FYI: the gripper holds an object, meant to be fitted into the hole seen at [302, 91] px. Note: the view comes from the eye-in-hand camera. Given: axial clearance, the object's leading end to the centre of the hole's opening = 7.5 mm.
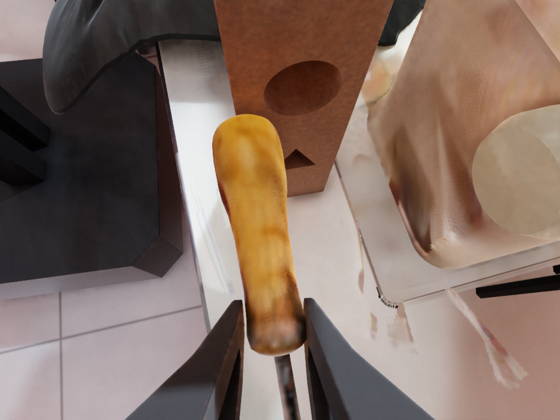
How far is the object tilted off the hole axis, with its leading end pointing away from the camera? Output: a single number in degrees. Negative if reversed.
-3
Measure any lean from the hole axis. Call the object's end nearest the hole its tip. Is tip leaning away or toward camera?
toward
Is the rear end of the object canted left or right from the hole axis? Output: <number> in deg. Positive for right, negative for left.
-1
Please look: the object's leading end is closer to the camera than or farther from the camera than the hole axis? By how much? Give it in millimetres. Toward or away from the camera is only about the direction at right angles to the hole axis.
farther, 0.5 mm
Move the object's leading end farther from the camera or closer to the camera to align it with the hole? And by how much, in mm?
closer, 0.5 mm
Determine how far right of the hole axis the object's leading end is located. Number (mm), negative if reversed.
-24.9
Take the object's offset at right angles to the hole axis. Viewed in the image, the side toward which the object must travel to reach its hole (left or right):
Right
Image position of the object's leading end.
[242, 123]
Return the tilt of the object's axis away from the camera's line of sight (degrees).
59°
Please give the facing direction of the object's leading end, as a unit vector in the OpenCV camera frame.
[-0.17, -0.95, 0.26]
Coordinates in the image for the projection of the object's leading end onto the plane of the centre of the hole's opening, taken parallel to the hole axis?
[239, 106]
